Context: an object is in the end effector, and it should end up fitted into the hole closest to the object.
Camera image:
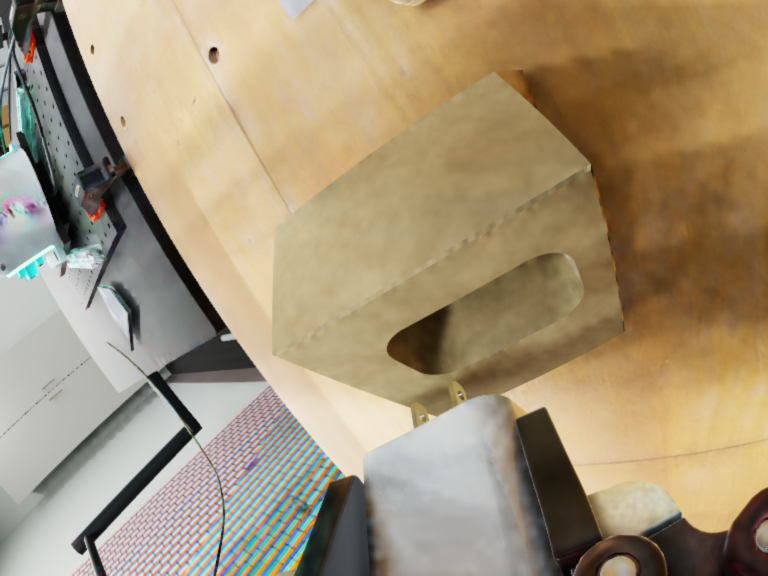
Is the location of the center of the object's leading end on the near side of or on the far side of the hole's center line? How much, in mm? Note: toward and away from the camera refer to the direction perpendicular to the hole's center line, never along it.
Far side, 26.5 mm
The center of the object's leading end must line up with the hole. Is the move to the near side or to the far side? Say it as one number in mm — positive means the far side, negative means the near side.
-26.5
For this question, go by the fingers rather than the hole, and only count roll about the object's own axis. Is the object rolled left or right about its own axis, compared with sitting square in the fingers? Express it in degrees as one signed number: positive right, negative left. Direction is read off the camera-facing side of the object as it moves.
-13
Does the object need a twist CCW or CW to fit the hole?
It needs a 4° twist CW.
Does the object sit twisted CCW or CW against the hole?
It sits twisted 4° CCW.
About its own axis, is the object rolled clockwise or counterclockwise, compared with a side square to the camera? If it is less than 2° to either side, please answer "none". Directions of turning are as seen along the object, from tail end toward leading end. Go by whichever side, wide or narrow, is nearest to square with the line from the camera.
Counterclockwise
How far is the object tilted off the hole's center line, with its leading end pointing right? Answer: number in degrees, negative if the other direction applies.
0
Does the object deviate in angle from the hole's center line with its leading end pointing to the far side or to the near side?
Far side
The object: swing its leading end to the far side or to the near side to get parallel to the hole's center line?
Near side
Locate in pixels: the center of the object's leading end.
(436, 394)
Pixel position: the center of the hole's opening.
(490, 324)
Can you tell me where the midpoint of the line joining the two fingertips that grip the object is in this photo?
(446, 473)
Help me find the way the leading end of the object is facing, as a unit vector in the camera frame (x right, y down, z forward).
[-0.08, -0.60, 0.80]
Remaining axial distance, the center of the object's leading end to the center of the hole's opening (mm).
1.5 mm
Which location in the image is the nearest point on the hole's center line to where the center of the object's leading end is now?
(492, 330)
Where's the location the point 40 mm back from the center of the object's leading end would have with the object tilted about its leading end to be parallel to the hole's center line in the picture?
(471, 537)
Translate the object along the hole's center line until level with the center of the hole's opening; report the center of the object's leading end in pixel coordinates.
(435, 389)
